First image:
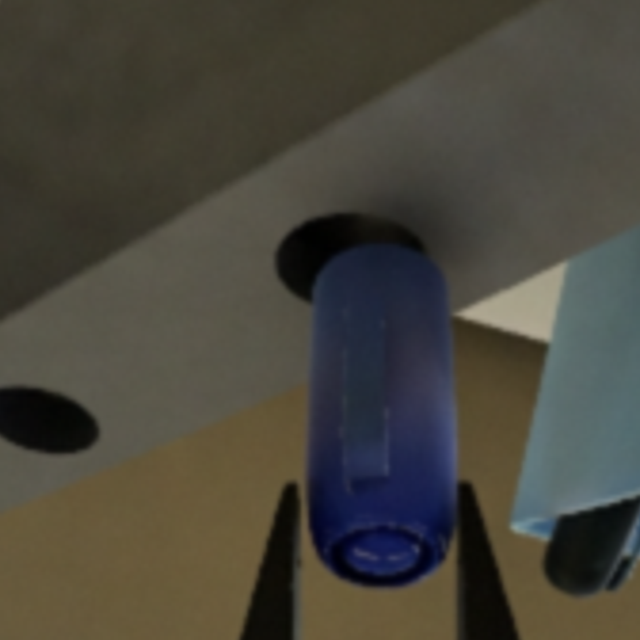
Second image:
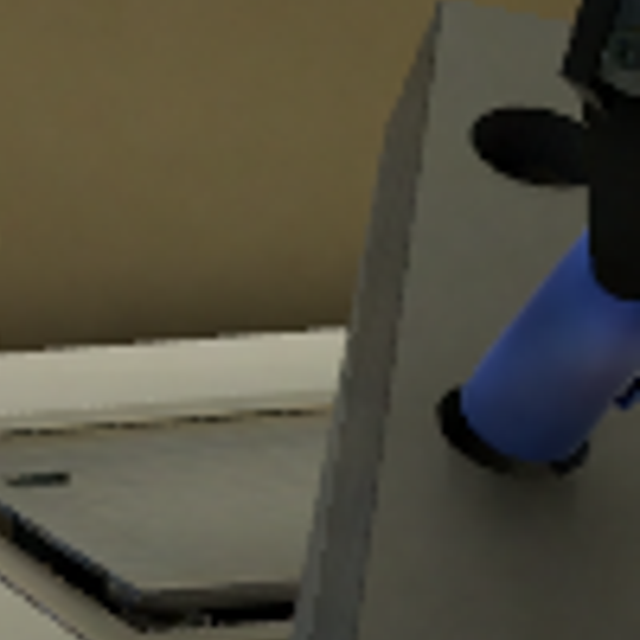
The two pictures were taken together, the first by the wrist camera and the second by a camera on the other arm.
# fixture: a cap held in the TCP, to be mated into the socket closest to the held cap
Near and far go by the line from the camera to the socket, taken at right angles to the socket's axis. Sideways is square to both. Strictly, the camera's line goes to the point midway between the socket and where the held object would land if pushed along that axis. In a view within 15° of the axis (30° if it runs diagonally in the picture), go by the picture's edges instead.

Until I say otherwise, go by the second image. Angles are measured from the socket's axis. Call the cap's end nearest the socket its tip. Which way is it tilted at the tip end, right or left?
left

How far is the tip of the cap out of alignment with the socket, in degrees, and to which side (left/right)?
9 degrees, left

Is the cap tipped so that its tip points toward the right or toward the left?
Its tip points toward the left.

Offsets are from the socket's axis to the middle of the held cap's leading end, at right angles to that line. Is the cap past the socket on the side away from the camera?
No

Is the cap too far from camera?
No

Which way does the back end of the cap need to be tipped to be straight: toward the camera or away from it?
The back end needs to be tipped away from the camera.

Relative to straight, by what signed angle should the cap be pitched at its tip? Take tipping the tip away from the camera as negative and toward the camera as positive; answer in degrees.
+5°

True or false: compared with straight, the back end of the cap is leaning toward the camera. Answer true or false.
true
